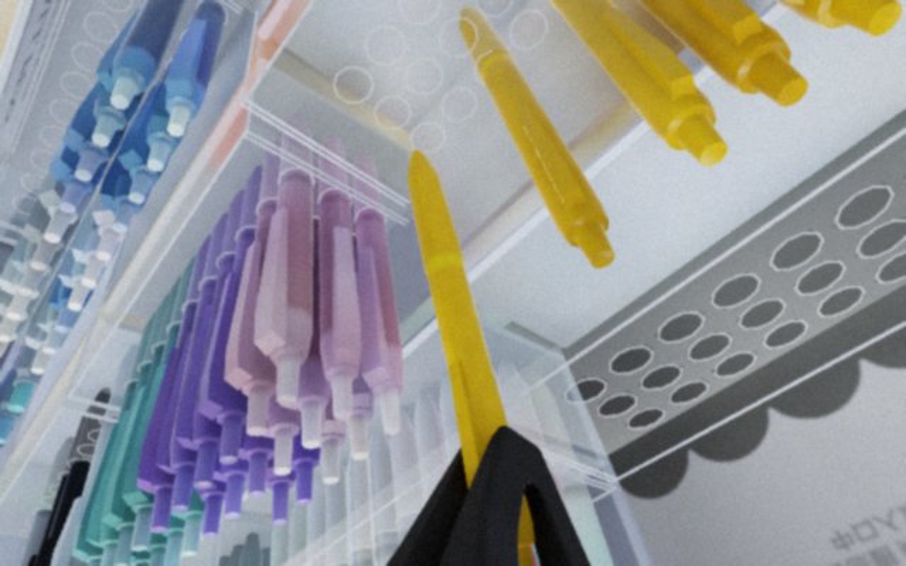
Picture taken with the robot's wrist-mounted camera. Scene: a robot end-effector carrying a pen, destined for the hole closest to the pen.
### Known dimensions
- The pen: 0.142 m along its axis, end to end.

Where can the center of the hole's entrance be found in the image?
(427, 138)
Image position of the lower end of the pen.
(416, 151)
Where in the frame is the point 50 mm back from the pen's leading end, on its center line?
(444, 263)
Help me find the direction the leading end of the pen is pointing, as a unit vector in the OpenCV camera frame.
[-0.21, -0.82, 0.54]
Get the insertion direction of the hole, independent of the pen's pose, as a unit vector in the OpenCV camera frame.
[-0.17, -0.71, 0.68]
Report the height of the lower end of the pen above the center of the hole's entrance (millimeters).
4.2 mm
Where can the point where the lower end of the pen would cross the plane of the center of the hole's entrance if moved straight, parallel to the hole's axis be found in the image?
(414, 145)
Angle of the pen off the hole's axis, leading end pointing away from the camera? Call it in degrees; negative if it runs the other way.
-10
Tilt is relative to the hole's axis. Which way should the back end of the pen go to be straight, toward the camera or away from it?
Toward the camera, by 10°.
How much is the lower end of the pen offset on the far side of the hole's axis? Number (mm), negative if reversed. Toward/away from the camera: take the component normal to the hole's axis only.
1.6
